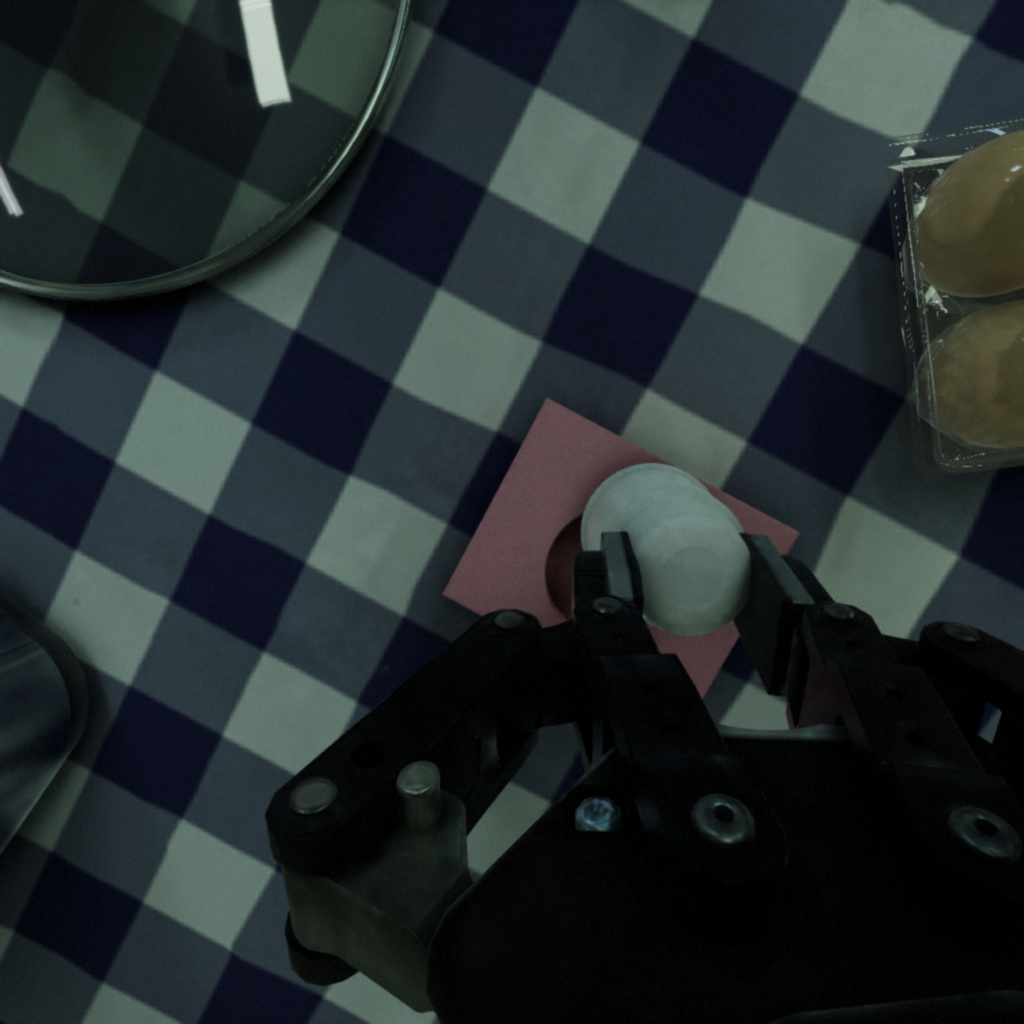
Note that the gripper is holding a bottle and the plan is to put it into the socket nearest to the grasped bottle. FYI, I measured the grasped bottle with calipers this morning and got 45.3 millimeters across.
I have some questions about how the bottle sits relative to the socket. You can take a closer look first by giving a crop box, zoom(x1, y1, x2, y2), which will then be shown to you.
zoom(500, 320, 920, 740)
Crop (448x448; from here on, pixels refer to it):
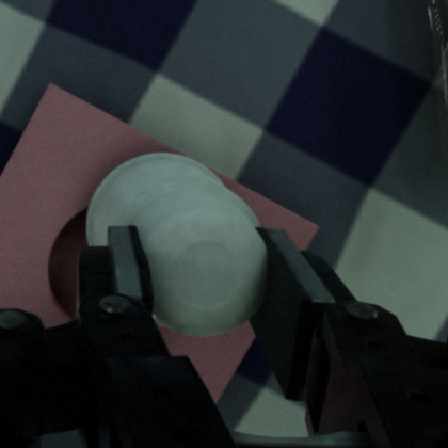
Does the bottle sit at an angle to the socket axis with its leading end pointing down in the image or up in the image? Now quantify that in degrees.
up, 2.1°
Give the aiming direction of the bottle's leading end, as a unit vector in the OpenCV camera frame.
[0.07, -0.12, 0.99]
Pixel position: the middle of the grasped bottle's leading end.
(159, 226)
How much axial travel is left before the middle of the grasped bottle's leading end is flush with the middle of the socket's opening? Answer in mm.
Hard to tell from nearly end-on: probably 0 to 16 mm. A side view would help.
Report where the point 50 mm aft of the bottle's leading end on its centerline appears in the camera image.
(188, 256)
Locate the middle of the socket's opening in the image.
(122, 272)
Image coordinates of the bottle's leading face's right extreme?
(234, 226)
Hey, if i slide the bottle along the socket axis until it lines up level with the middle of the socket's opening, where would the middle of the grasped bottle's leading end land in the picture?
(158, 224)
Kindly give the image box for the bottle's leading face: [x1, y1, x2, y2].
[86, 153, 233, 297]
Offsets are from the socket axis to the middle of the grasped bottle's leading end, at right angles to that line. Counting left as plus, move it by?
11.0 mm
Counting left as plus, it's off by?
-11.0 mm
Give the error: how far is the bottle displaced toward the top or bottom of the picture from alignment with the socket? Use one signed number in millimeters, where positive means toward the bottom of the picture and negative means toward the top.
-15.3 mm
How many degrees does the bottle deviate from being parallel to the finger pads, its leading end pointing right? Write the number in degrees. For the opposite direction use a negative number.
-0.4
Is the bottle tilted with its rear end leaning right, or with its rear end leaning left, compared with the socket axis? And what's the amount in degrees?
left, 0.1°
